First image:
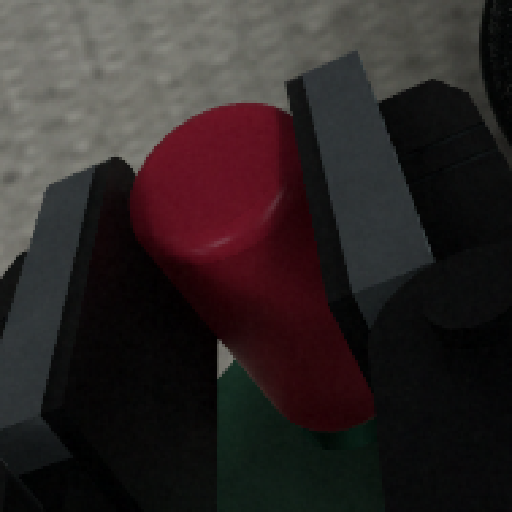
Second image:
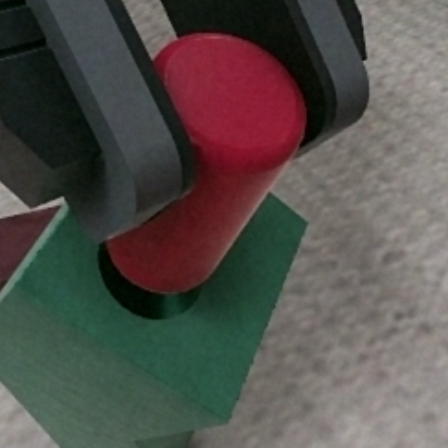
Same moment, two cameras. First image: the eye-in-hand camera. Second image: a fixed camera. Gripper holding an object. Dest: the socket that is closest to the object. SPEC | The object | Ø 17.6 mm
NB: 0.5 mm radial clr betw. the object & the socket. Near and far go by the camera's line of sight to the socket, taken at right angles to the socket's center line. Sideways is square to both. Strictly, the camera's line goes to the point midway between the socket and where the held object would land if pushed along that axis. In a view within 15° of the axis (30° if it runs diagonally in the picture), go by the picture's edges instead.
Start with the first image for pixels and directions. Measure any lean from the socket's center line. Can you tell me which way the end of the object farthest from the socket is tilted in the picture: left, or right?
Right

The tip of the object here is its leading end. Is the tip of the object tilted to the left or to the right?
The tip is tilted to the left.

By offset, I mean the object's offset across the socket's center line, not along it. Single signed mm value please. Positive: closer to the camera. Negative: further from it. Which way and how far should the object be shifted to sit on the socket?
-1.6

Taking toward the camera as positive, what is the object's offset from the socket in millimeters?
1.6 mm

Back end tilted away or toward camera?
toward

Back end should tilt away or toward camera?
away

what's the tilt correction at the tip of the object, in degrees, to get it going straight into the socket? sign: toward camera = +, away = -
+14°
